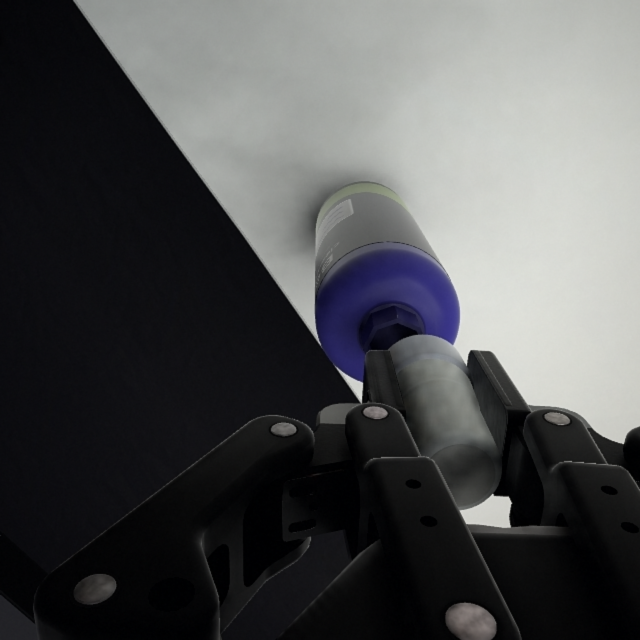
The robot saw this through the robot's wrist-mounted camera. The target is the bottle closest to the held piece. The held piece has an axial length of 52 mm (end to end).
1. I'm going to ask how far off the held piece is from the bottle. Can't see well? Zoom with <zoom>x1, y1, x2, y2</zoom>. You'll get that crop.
<zoom>280, 270, 570, 560</zoom>
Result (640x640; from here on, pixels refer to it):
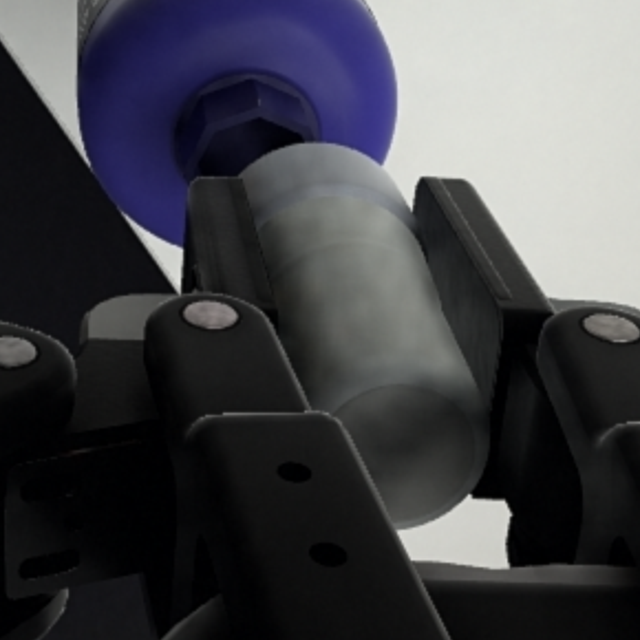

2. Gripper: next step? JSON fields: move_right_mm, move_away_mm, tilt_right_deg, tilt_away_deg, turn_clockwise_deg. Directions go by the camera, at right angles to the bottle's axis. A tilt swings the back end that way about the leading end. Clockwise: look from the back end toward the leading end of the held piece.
{"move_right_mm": -4.8, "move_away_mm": -2.9, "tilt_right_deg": -1, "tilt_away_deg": 3, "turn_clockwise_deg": 0}

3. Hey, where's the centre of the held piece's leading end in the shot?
[309, 232]

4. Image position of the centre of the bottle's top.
[254, 172]

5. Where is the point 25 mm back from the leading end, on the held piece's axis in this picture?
[344, 323]

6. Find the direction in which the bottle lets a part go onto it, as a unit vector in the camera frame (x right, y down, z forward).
[0.00, -0.38, 0.93]

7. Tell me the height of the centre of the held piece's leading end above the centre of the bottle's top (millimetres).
15.4

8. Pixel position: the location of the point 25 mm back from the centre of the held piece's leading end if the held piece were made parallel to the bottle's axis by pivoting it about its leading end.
[343, 334]

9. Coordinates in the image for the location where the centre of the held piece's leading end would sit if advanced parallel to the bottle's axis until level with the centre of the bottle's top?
[293, 181]
